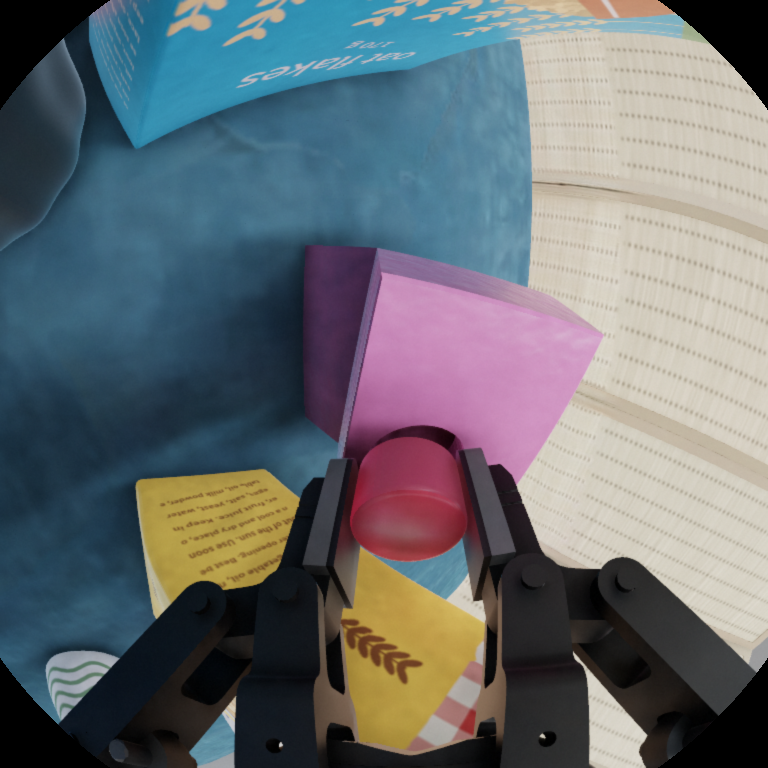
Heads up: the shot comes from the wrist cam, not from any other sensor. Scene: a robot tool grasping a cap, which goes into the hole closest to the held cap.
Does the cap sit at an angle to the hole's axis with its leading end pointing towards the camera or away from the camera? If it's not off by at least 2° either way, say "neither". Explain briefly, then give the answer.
If it were straight, the cap would be seen about 50° from end-on
It's seen about 41° from end-on
Its tail end leans 50 - 41 = 9° towards the camera, so its leading end points away from the camera
=> away

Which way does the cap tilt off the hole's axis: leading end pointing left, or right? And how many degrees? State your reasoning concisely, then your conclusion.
Leading end at (408, 478)
20 mm back along its center line: (408, 529)
If it were straight, that would be at (416, 536)
The difference has a component of 6.2 px left
At about 3.99 px/mm, that's 6.2 / 3.99 = 1.6 mm
Its tail end leans asin(1.6 / 20) = 5° that way, so its leading end points right
=> right, 5°

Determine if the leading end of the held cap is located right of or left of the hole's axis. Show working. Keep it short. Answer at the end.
Leading end at (408, 478), hole at (416, 463)
Gap along the axis ≈ 5.5 mm
Pushed straight in, it lands at (406, 464)
Its miss has a component of 9.3 px left
Scale that way ≈ 3.25 px/mm
Offset = 9.3 / 3.25 = 2.9 mm
=> left

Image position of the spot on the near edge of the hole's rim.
(411, 426)

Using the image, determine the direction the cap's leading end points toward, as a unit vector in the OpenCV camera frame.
[0.06, -0.41, 0.91]
